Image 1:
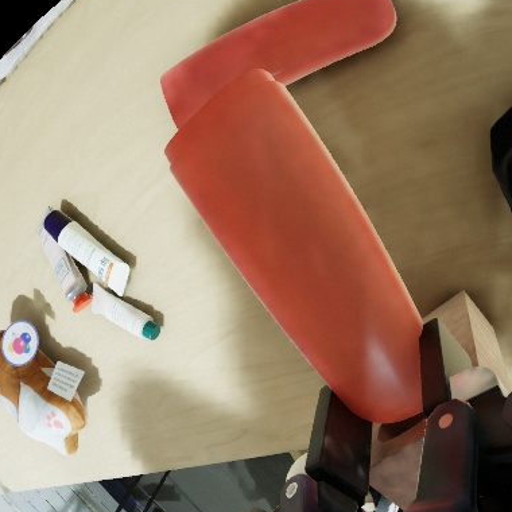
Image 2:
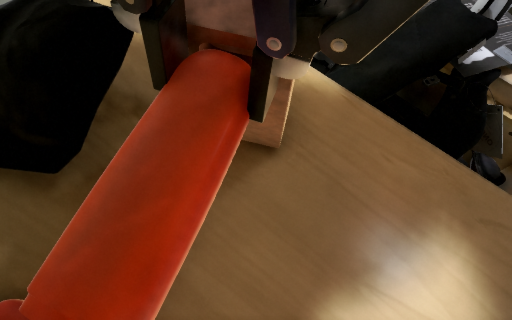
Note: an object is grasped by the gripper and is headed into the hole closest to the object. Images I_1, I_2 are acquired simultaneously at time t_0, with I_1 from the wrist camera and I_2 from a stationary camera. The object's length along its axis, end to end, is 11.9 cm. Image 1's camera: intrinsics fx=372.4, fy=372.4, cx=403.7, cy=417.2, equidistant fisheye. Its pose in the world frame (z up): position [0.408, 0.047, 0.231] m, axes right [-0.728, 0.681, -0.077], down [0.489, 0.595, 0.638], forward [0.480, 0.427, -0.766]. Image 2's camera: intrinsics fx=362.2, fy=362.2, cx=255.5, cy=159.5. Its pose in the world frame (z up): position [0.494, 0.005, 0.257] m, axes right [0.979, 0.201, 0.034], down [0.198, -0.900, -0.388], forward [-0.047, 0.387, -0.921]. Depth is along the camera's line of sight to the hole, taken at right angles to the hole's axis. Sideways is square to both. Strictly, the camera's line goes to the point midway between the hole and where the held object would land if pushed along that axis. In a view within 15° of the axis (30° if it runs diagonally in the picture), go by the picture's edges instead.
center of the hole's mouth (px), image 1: [413, 411]
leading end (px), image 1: [411, 411]
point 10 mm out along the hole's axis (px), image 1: [395, 393]
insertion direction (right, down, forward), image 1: [0.65, 0.61, 0.45]
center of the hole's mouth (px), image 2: [237, 60]
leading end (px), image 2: [232, 59]
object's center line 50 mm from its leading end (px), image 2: [175, 157]
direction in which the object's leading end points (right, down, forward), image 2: [0.42, -0.85, 0.30]
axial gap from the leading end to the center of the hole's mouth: 2.4 mm
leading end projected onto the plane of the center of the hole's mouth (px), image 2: [233, 54]
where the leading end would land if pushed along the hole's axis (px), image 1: [416, 415]
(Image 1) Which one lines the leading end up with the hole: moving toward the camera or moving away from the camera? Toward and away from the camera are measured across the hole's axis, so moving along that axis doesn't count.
away
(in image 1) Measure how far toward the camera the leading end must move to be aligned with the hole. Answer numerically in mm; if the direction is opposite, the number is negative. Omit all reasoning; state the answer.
-3.7
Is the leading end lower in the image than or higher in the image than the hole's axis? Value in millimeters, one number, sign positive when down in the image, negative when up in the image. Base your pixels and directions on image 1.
0.5
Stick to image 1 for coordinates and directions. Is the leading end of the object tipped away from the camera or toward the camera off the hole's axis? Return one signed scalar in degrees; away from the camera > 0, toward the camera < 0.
2.0
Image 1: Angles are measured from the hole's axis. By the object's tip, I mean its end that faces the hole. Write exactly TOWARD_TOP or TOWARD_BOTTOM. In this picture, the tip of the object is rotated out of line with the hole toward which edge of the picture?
TOWARD_BOTTOM
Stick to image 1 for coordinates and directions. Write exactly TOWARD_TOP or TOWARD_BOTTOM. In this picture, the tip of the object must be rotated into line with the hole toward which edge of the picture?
TOWARD_TOP
